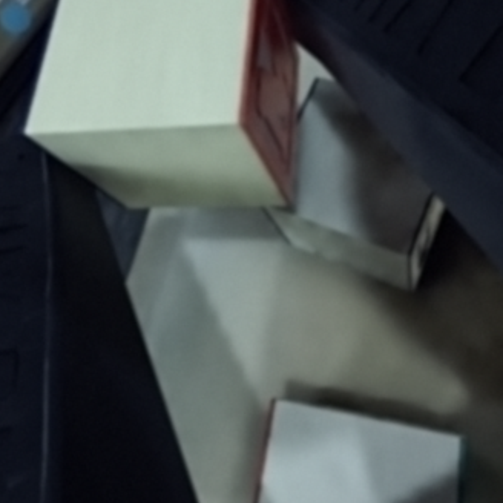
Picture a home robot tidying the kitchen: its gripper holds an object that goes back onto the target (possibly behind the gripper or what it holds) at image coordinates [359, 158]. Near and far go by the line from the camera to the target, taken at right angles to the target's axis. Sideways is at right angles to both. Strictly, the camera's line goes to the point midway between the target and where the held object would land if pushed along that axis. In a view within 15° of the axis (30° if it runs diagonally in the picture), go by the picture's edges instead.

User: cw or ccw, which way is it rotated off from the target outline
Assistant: ccw
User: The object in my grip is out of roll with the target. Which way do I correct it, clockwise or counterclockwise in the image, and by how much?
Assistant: Clockwise, by 21°.
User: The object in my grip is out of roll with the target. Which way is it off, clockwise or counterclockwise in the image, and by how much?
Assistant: Counterclockwise, by 21°.
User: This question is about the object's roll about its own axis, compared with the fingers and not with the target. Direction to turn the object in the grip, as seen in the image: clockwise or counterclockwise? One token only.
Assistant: counterclockwise
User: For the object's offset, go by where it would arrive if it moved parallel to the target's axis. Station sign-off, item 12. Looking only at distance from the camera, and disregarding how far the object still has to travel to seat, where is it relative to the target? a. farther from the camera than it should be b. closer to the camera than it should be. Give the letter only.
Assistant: a
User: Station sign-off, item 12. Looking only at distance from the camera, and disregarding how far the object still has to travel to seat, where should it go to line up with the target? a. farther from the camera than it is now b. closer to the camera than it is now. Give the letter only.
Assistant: b
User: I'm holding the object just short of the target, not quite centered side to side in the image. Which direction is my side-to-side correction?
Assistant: Rightward.
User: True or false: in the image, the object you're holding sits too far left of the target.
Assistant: True
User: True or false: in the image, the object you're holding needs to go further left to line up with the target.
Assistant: False
